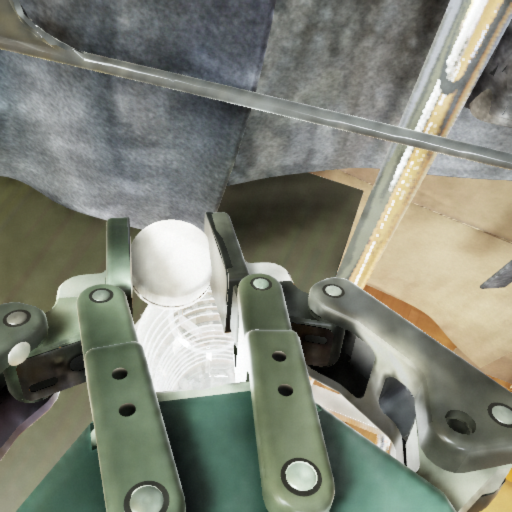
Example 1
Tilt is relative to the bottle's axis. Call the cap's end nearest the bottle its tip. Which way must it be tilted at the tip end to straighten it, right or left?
right
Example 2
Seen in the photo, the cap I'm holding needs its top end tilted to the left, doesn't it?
Yes
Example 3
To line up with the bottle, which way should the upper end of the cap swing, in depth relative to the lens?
Away from the lens
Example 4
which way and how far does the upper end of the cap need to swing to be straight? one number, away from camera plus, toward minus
+4°
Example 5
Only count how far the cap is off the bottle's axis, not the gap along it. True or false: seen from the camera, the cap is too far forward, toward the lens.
False
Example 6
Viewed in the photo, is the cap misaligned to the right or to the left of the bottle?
Left
